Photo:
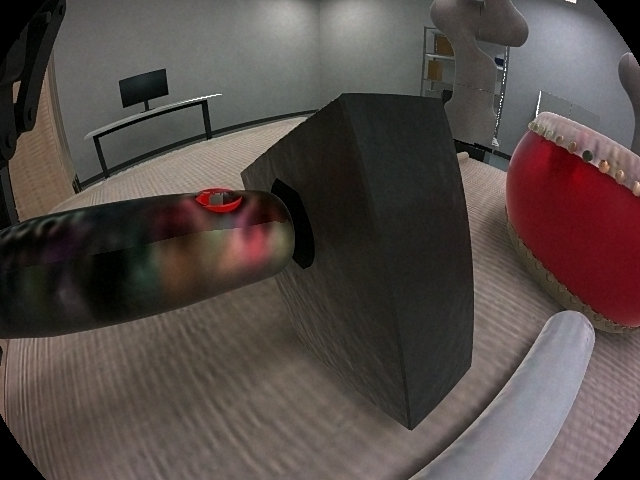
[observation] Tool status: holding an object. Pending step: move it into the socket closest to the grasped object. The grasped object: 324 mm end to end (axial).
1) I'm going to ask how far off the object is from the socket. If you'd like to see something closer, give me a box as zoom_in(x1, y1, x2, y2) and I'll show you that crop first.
zoom_in(30, 70, 390, 430)
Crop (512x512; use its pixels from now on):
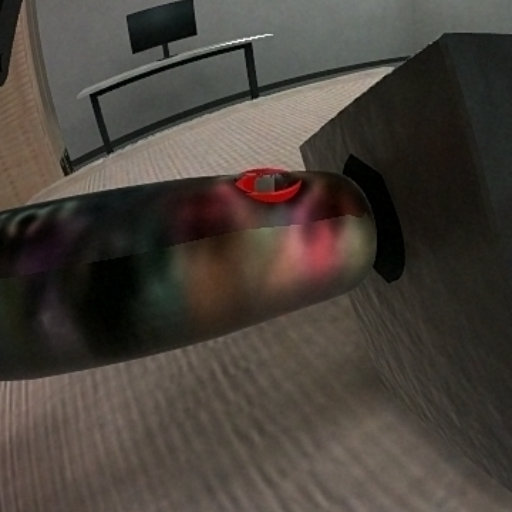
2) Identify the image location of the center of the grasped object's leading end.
(360, 223)
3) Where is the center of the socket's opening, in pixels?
(369, 220)
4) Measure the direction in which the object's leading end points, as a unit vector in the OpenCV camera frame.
[0.78, -0.22, 0.58]
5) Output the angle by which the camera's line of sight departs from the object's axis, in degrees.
62
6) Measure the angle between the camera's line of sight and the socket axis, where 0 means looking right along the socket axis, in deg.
68
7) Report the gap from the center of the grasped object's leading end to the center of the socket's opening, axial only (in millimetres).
2.5
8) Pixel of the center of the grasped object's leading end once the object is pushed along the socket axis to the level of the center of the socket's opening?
(369, 220)
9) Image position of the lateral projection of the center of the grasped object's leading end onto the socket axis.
(359, 224)
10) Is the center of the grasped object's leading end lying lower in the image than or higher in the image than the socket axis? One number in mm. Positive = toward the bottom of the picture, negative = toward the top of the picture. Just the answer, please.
-0.1
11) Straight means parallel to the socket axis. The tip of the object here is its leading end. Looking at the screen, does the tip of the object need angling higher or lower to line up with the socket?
Higher
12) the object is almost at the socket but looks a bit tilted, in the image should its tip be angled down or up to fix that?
its tip should be angled up.
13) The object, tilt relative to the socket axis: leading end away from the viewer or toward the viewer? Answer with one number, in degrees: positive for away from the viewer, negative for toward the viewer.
9
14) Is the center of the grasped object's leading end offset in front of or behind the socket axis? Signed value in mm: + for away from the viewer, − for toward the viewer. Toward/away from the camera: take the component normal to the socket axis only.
-0.2
